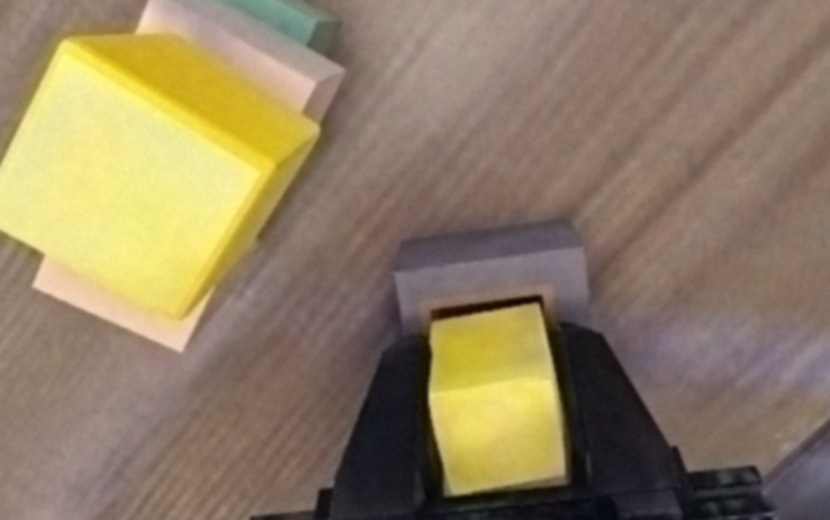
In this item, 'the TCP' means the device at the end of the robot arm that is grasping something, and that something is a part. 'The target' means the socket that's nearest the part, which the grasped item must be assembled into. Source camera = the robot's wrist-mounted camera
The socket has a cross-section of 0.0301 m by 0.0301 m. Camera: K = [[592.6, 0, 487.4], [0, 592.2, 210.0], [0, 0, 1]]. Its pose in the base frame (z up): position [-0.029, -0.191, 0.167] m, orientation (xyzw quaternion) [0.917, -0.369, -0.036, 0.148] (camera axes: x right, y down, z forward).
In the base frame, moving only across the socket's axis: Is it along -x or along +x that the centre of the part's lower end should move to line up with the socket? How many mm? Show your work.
Move right ≈ -0.2 mm, along [0.79, -0.62, 0.00]
Move to the far side ≈ -0.7 mm, along [-0.62, -0.79, 0.00]
x: -0.2 × 0.79 + -0.7 × -0.62 = 0.3 mm
=> +x, 0.3 mm
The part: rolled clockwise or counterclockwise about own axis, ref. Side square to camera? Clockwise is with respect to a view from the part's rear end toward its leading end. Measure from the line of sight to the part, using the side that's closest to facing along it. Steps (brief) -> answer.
Across its leading end, its midline runs from [442, 365] to [546, 346]
Square to the camera, that would run from [441, 360] to [547, 351]
So it's rolled about 6° counterclockwise
=> Counterclockwise
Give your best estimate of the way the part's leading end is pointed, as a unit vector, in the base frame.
[0.05, 0.05, -1.00]
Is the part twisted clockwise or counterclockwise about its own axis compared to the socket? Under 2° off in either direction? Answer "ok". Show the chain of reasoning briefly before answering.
Across its leading end, its midline runs from [442, 365] to [546, 346]
Matched to the socket, that would run from [442, 362] to [547, 349]
So it's rolled about 3° counterclockwise
=> Counterclockwise
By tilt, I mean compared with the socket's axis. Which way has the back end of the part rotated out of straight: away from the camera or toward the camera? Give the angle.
Away from the camera, 4°
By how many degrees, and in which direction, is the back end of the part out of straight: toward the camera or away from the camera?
4°, away from the camera
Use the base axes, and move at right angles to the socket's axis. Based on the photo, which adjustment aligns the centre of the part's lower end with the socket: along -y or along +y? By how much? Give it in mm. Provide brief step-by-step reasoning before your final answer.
Move right ≈ -0.2 mm, along [0.79, -0.62, 0.00]
Move to the far side ≈ -0.7 mm, along [-0.62, -0.79, 0.00]
y: -0.2 × -0.62 + -0.7 × -0.79 = 0.7 mm
=> +y, 0.7 mm
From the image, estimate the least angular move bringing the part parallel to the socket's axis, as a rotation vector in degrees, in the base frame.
[-3, 3, 0]
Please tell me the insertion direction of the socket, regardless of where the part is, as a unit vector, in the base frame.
[0.00, 0.00, -1.00]
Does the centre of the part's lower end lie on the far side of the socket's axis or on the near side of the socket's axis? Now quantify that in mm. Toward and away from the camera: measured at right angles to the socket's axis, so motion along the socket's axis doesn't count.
Far side, 0.7 mm
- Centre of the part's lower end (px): [494, 355]
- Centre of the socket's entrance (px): [493, 351]
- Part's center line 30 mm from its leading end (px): [500, 435]
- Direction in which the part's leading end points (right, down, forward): [-0.04, -0.37, 0.93]
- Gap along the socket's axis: 1.2 mm
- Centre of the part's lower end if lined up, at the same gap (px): [493, 353]
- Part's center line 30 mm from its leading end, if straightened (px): [501, 427]
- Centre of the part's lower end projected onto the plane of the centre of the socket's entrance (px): [494, 353]
